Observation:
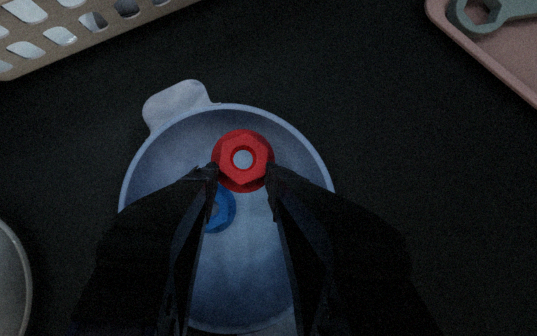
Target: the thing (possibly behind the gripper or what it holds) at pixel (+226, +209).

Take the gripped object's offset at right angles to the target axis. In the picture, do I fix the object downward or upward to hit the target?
Fix it downward in the picture.

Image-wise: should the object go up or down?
Down

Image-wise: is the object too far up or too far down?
Too far up

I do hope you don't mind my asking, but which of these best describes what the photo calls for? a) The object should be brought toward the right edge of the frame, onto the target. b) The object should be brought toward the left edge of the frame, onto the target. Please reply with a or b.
b
